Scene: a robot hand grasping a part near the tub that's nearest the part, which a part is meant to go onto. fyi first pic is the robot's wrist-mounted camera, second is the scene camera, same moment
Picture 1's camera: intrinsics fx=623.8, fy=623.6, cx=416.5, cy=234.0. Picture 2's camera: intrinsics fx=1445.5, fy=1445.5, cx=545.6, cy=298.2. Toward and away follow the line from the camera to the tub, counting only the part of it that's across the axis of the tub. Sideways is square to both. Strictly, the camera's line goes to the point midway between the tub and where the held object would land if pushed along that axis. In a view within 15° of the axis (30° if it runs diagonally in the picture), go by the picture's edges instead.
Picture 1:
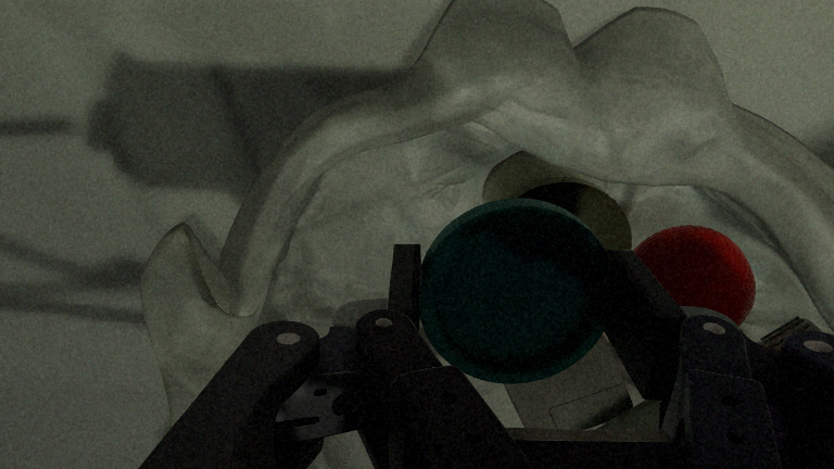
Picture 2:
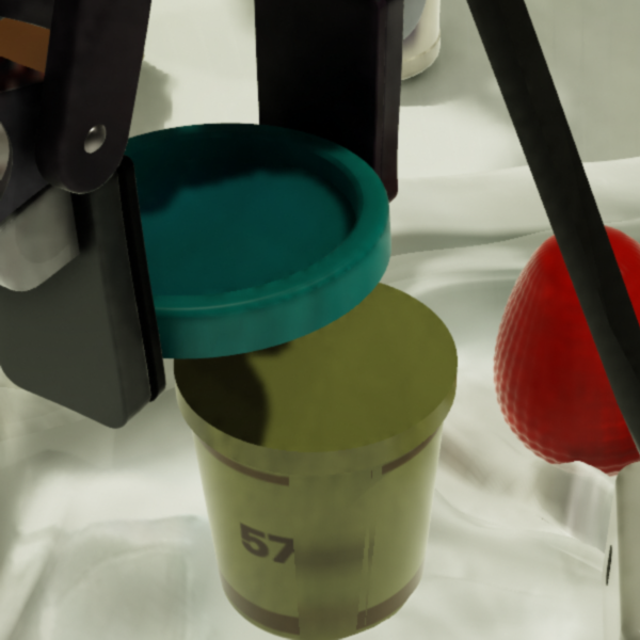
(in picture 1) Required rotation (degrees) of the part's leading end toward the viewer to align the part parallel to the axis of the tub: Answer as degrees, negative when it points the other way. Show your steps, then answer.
Leading end at [512, 288]
10 mm back along its center line: [518, 305]
If it were straight, that would be at [518, 308]
The difference has a component of 2.2 px toward the viewer
At about 3.41 px/mm, that's 2.2 / 3.41 = 0.6 mm
Its rear end leans asin(0.6 / 10) = 3° that way, so its leading end points away from the viewer
Answer: 3

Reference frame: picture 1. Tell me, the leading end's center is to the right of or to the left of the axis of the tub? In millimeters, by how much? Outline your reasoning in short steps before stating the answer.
Leading end at [512, 288], tub at [558, 251]
Gap along the axis ≈ 30.9 mm
Pushed straight on, it lands at [497, 239]
Its miss has a component of 52.0 px to the left
Scale that way ≈ 3.25 px/mm
Offset = 52.0 / 3.25 = 16.0 mm
Answer: 16.0 mm left

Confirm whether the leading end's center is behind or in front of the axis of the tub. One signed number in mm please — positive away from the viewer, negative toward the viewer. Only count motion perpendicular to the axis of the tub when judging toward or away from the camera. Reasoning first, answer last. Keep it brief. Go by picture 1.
Picture 1: leading end at [512, 288], tub at [558, 251]
Picture 2: leading end at [213, 252], tub at [317, 355]
Let g be the gap along the axis, d the offset away from picture 1's camera, and s the offset to the right in picture 1
s ≈ -16.0 mm
In picture 1 it looks 3.6 mm out along the axis: 0.49 g + 0.87 d + 0.07 s = 3.6
In picture 2 it looks 15.1 mm out along the axis: 0.78 g - 0.1 d + 0.62 s = 15.1
Solving: g = 30.6 mm, d = -11.8 mm
Answer: -11.8

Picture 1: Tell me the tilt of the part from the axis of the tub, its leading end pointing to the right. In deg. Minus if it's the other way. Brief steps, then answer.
Leading end at [512, 288]
10 mm back along its center line: [518, 305]
If it were straight, that would be at [518, 308]
The difference has a component of 1.0 px to the right
At about 4.01 px/mm, that's 1.0 / 4.01 = 0.2 mm
Its rear end leans asin(0.2 / 10) = 1° that way, so its leading end points to the left
Answer: -1
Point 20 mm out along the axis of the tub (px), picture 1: [574, 282]
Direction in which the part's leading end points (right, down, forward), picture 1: [-0.01, -0.35, 0.94]
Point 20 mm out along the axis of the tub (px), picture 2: [315, 256]
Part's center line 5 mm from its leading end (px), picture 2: [209, 222]
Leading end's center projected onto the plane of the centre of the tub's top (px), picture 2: [225, 414]

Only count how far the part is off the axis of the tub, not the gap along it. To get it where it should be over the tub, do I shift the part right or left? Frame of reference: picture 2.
right

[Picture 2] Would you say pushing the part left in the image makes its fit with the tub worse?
Yes

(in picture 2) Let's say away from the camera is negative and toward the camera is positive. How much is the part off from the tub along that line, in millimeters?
+13.4 mm

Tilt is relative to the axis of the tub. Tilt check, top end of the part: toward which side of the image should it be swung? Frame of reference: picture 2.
Right
